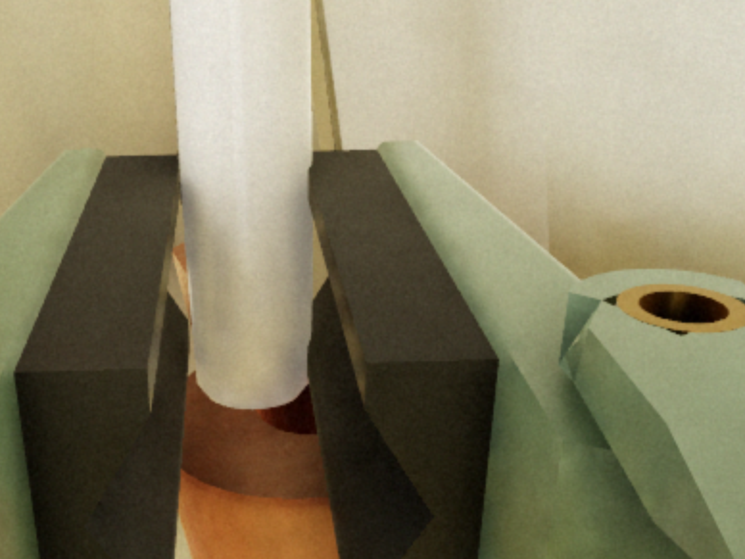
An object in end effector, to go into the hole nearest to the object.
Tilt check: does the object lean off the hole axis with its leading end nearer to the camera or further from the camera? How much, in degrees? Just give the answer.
nearer, 5°
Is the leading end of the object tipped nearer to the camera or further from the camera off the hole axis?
nearer
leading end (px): (254, 390)
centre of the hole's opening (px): (334, 390)
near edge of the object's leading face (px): (258, 414)
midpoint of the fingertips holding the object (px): (244, 259)
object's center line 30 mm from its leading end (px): (243, 100)
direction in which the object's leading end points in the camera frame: [0.04, 0.92, 0.39]
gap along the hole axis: 2 mm
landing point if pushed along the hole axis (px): (258, 406)
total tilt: 11°
